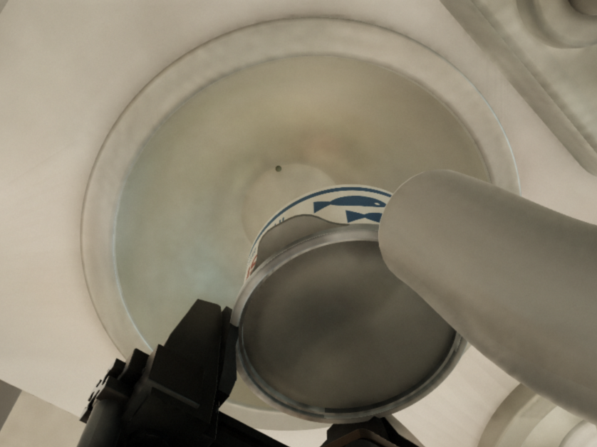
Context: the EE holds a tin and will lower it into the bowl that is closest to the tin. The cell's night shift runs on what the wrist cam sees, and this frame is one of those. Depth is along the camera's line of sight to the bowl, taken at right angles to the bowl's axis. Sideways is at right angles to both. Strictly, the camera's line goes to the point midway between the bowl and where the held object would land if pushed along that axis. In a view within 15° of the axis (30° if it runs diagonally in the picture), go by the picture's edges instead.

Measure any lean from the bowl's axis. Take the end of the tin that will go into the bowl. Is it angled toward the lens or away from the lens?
Toward the lens

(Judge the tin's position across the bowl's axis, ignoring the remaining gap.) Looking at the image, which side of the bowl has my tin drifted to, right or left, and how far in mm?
Right, 6.8 mm

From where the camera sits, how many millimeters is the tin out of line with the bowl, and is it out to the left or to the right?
6.8 mm, to the right

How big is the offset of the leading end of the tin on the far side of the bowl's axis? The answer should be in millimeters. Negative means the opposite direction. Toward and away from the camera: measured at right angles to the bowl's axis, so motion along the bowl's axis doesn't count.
-5.1

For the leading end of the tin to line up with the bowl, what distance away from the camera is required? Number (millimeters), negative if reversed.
5.1

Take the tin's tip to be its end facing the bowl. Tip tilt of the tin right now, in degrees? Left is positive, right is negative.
-10°

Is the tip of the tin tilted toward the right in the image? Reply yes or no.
yes

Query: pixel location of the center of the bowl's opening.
(314, 262)

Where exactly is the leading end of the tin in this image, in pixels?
(341, 274)

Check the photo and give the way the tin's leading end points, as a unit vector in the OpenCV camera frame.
[-0.01, -0.53, 0.85]

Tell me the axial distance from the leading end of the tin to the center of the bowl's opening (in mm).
26.0

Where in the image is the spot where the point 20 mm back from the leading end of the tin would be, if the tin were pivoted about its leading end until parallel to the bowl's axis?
(355, 305)

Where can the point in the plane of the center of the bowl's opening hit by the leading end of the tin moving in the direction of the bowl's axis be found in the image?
(326, 243)
